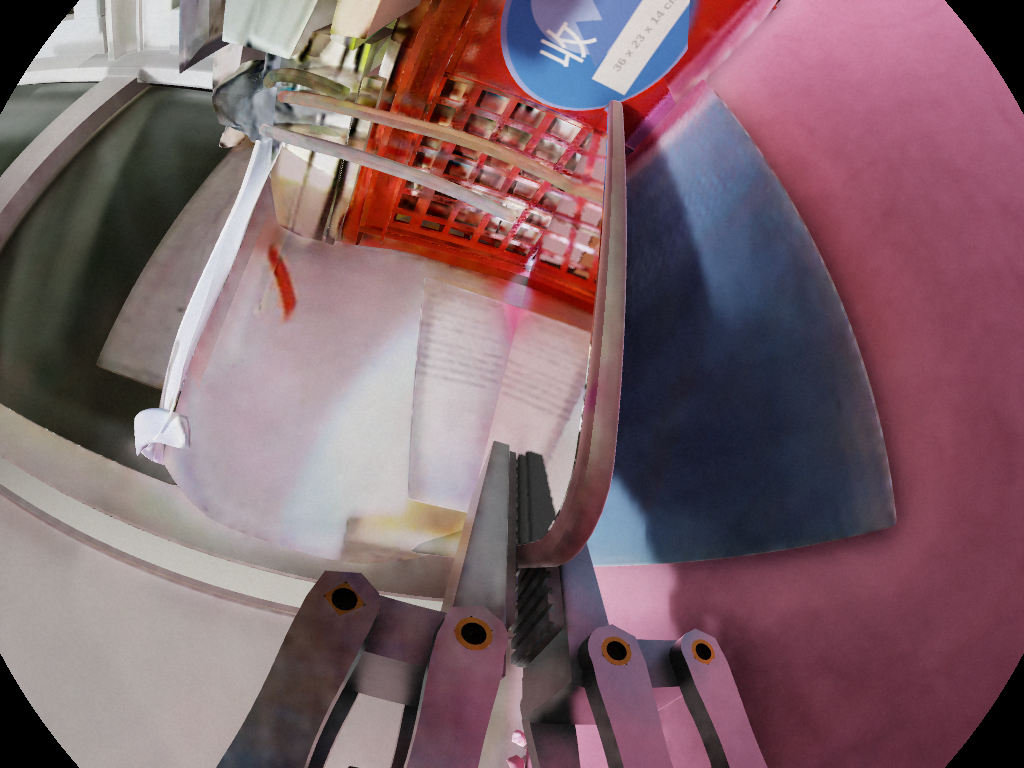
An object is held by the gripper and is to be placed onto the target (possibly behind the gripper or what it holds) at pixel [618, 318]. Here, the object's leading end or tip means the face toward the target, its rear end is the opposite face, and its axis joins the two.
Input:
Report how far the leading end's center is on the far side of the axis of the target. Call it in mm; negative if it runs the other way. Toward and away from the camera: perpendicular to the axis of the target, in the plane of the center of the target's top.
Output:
7.5
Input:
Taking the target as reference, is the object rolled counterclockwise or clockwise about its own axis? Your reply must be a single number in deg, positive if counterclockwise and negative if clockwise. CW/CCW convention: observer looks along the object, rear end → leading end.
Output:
1
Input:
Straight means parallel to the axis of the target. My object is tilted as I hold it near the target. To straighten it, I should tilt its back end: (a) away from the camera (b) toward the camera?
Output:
b
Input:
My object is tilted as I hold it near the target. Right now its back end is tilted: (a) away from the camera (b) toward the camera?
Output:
a
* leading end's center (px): (554, 314)
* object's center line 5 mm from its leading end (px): (542, 310)
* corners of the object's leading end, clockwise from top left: (623, 95), (605, 565), (468, 569), (541, 261)
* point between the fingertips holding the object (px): (515, 487)
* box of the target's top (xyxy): [510, 74, 896, 563]
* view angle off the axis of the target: 57°
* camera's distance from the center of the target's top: 16.2 cm
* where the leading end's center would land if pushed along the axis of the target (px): (602, 333)
